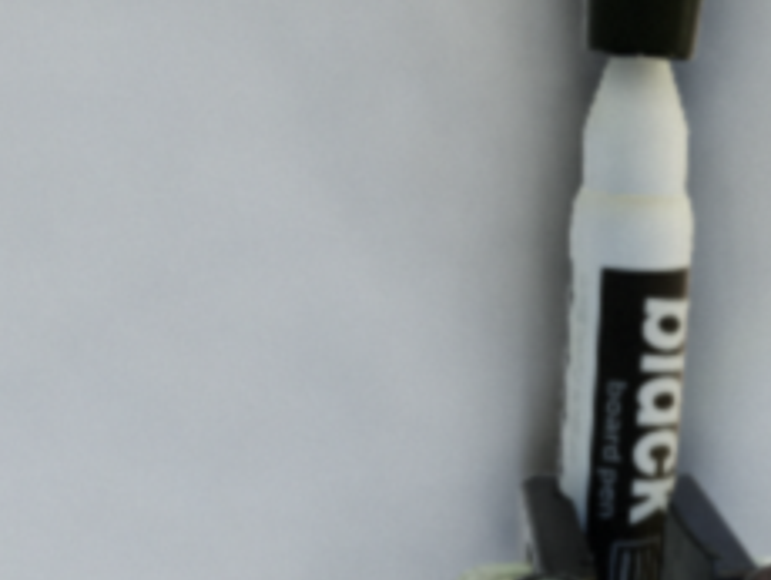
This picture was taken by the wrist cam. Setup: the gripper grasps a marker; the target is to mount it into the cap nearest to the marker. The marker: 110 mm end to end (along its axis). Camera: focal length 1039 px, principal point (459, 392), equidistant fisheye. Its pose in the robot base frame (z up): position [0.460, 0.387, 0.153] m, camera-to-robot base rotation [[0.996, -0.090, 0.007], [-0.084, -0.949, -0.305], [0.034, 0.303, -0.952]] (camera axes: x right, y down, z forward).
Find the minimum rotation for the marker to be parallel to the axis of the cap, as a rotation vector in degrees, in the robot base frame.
[0, 0, -3]

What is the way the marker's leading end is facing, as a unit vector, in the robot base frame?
[0.10, 0.99, -0.01]

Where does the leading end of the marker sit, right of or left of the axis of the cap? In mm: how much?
Right, 0.1 mm

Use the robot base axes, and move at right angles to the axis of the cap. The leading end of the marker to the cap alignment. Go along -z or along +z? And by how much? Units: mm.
Unclear from this view: probably between 7.0 mm -z and 3.0 mm +z. A closer look or another angle would help.

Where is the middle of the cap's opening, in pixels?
(638, 52)

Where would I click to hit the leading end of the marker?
(639, 58)

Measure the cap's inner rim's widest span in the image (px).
105 px

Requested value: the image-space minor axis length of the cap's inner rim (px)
4 px

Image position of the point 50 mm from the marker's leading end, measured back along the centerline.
(621, 402)

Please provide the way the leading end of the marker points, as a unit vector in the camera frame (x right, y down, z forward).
[0.02, -0.95, -0.30]

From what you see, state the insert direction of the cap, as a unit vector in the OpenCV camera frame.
[0.08, -0.95, -0.30]

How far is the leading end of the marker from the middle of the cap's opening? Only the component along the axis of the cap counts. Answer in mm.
0.8 mm

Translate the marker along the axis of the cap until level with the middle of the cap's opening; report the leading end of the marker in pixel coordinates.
(639, 52)

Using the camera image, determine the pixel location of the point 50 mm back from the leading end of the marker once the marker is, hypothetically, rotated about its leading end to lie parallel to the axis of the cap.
(602, 400)
